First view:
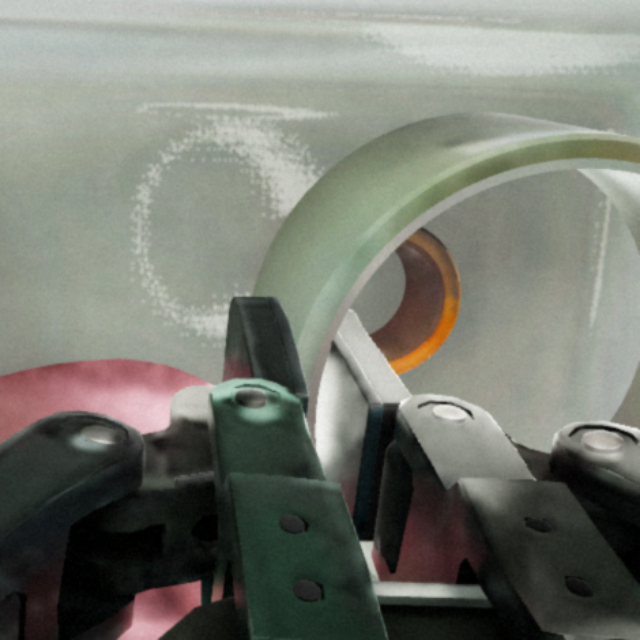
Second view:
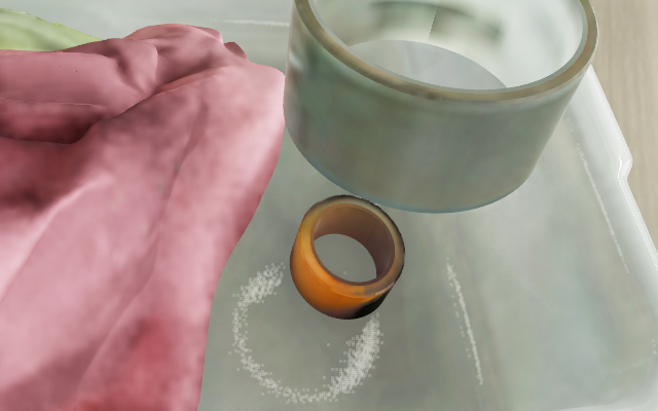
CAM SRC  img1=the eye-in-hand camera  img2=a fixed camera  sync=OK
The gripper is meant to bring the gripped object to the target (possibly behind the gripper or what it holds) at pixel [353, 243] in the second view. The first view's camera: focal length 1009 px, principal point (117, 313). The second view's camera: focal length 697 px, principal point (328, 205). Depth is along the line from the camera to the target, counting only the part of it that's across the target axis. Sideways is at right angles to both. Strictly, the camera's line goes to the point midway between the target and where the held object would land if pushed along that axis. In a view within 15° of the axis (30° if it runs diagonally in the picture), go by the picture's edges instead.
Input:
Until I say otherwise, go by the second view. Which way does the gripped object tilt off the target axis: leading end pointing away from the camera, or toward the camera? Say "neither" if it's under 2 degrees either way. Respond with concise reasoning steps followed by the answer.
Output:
If it were straight, the gripped object would be seen about 44° from end-on
It's seen about 47° from end-on
Its back end leans 47 - 44 = 3° away from the camera, so its leading end points toward the camera
So: toward
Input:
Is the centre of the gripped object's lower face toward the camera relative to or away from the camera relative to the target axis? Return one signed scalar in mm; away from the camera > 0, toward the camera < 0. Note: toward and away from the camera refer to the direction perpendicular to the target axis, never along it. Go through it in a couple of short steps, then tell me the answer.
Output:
The second view: leading end at (413, 113), target at (353, 243)
The first view: leading end at (458, 334), target at (378, 299)
Let g be the gap along the axis, d the offset away from the second view's camera, and s the offset to the right in the second view
s ≈ -1.5 mm
In the second view it looks 47.5 mm out along the axis: 0.53 g + 0.85 d = 47.5
In the first view it looks 16.9 mm out along the axis: 0.4 g - 0.9 d + 0.15 s = 16.9
Solving: g = 70.1 mm, d = 12.1 mm
So: 12.1
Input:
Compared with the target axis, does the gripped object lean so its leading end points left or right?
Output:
right
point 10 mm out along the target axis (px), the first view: (392, 305)
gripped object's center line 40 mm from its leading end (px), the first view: (541, 404)
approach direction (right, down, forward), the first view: [-0.12, -0.19, 0.97]
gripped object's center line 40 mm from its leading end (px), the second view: (442, 13)
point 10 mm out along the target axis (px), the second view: (359, 231)
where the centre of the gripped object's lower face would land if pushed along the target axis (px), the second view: (361, 219)
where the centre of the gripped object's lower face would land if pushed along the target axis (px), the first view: (340, 279)
